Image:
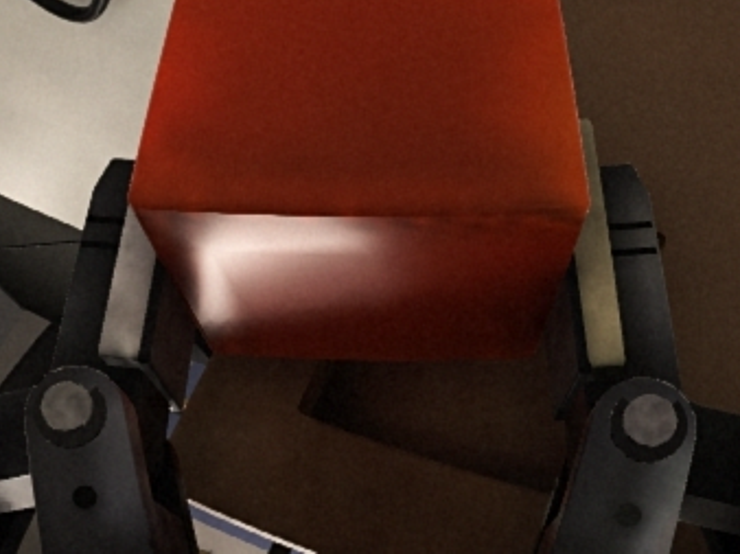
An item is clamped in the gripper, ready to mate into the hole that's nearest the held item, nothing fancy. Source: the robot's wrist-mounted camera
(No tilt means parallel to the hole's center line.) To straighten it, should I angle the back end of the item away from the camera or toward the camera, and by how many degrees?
Toward the camera, 2 degrees

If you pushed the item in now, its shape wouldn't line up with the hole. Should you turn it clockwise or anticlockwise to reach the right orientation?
Turn it clockwise.

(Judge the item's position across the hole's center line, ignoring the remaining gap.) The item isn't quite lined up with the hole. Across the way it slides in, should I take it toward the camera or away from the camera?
toward

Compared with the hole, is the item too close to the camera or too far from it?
Too far

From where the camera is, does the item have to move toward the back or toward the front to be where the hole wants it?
front

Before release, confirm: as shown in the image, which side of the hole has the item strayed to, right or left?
Left
